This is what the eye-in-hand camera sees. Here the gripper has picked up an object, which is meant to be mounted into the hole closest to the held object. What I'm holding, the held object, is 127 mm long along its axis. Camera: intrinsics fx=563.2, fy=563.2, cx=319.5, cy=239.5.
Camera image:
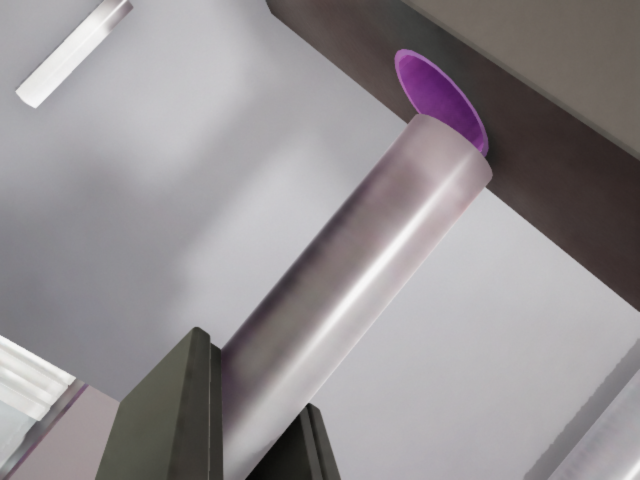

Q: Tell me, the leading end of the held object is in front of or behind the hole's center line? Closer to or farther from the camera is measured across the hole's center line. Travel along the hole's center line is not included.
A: In front
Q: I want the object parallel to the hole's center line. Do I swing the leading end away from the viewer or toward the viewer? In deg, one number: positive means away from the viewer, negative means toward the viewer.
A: 1
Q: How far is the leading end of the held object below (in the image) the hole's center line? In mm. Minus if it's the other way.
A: 8.0
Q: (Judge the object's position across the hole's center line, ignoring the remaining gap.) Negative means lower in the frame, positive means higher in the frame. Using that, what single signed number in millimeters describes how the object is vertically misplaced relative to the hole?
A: -8.0 mm
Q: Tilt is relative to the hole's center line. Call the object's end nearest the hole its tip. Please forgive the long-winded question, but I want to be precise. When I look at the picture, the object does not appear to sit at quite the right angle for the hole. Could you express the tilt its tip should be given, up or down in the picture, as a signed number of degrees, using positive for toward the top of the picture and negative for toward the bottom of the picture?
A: -9°
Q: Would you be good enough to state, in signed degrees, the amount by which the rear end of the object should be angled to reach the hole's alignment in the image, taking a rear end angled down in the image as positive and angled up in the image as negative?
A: -9°
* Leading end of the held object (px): [456, 142]
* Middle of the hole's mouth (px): [439, 106]
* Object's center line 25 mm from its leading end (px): [379, 236]
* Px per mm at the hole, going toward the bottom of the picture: 4.8
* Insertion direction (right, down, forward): [0.74, -0.66, 0.05]
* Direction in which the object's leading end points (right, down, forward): [0.64, -0.77, 0.04]
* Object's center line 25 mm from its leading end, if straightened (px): [367, 223]
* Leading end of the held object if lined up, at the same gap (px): [429, 115]
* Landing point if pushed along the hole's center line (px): [467, 133]
